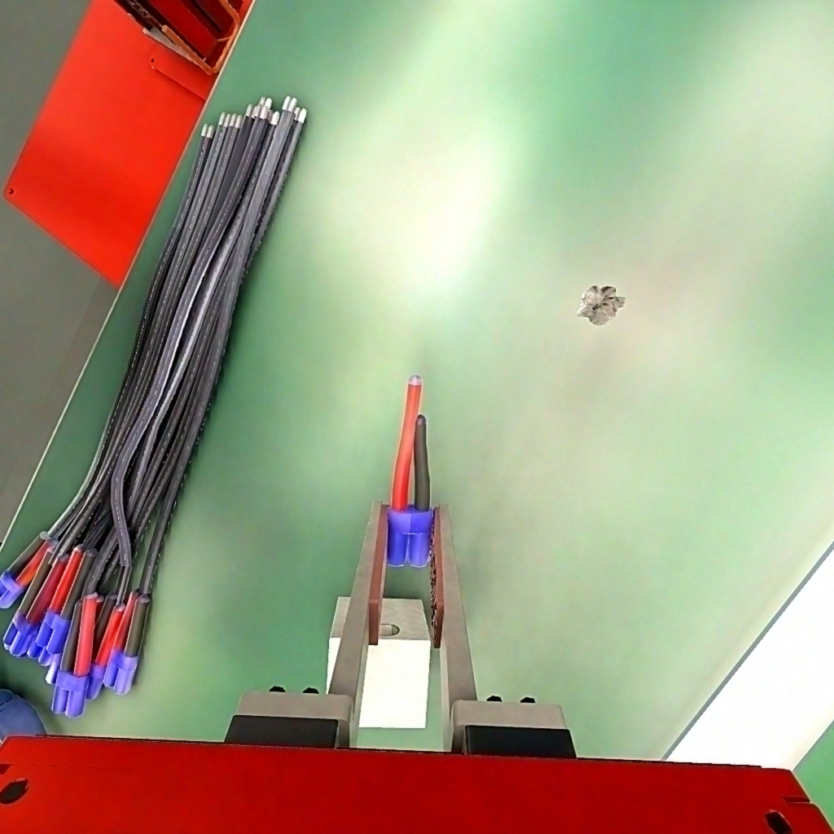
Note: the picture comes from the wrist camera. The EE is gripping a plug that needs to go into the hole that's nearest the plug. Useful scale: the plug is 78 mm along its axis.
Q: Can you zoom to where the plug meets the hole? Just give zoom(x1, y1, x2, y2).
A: zoom(270, 400, 610, 740)
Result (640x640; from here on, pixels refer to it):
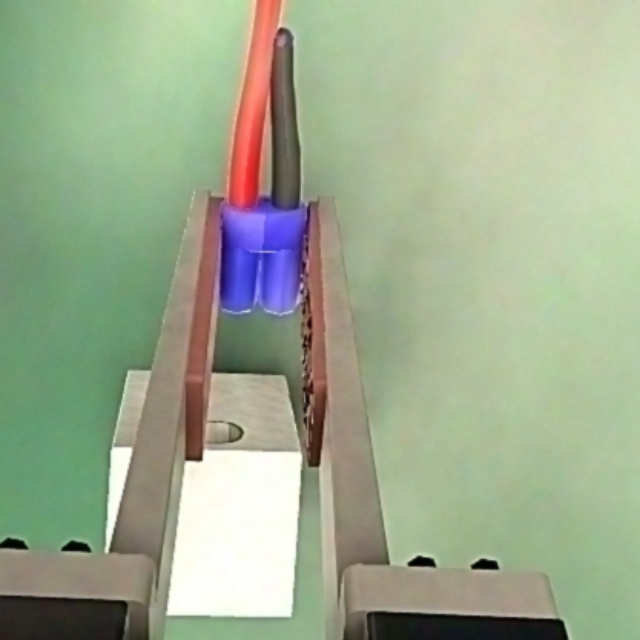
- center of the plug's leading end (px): (257, 303)
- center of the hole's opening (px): (197, 431)
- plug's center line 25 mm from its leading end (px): (264, 200)
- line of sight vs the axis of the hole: 66 degrees
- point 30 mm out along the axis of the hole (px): (205, 303)
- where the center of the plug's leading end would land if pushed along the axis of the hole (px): (247, 459)
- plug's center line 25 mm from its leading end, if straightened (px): (264, 190)
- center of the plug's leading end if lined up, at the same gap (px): (206, 283)
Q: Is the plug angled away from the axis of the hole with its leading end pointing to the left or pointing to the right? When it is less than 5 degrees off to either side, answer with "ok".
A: ok
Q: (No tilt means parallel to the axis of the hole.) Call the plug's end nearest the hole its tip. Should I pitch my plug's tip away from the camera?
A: No.
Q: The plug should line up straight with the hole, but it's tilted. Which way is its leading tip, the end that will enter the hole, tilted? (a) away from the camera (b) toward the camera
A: a
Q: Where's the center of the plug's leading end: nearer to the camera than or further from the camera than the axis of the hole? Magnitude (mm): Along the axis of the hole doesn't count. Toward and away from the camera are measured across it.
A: 12.6 mm nearer
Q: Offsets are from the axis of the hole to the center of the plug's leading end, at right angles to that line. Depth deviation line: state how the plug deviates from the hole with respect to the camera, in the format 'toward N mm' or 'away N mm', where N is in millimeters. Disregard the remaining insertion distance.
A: toward 12.6 mm
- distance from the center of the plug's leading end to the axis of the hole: 17.2 mm
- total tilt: 16 degrees
